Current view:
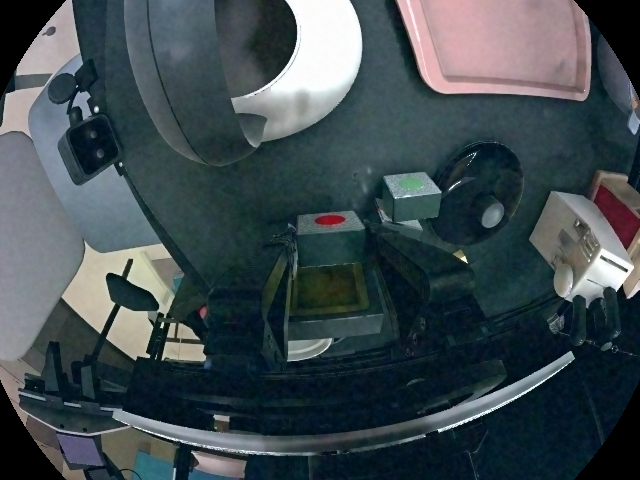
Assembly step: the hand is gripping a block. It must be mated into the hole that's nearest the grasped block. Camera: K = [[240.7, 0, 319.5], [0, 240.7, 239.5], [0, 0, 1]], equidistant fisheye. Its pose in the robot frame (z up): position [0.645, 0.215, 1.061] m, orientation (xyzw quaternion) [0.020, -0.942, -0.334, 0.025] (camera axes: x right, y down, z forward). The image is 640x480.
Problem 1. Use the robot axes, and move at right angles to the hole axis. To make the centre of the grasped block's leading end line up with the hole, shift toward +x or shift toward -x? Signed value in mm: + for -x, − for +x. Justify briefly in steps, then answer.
Move to the right ≈ -4.5 mm, along [-0.99, -0.15, -0.01]
Move further from the camera ≈ -11.1 mm, along [0.01, 0.00, -1.00]
x: -4.5 × -0.99 + -11.1 × 0.01 = 4.3 mm
Answer: -4.3
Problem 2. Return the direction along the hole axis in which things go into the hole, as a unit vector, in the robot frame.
[-0.15, 0.99, 0.00]
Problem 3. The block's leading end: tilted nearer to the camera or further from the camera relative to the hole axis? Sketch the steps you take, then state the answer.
If it were straight, the block would be seen about 47° from end-on
It's seen about 67° from end-on
Its tail end leans 67 - 47 = 20° further from the camera, so its leading end points nearer to the camera
Answer: Nearer
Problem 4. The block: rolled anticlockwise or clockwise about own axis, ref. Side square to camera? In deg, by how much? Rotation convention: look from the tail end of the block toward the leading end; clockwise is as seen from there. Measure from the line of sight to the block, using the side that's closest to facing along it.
5° anticlockwise
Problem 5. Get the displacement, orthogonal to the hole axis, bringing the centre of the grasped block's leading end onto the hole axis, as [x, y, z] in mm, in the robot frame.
[4.3, 0.6, 11.2]
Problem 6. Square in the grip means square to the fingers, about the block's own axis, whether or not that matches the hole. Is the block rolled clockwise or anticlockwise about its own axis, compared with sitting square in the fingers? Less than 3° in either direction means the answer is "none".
none
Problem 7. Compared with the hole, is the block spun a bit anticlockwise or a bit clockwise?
anticlockwise
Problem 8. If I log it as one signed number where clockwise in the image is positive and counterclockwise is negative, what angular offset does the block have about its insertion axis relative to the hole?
-3°
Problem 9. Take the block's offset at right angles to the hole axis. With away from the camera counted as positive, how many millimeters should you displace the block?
-11.1 mm
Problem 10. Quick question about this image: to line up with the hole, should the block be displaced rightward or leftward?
It should be displaced leftward.
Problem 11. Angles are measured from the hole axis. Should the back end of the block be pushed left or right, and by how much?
Left, 3°
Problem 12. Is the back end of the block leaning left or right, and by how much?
Right, 3°
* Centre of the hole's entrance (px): [325, 282]
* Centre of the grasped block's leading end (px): [330, 253]
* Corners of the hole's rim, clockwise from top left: [294, 263], [353, 257], [362, 303], [292, 309]
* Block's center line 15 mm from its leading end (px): [329, 230]
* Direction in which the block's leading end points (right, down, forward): [0.06, 0.94, 0.34]
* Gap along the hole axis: 13.5 mm
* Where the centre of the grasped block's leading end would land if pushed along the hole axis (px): [331, 268]
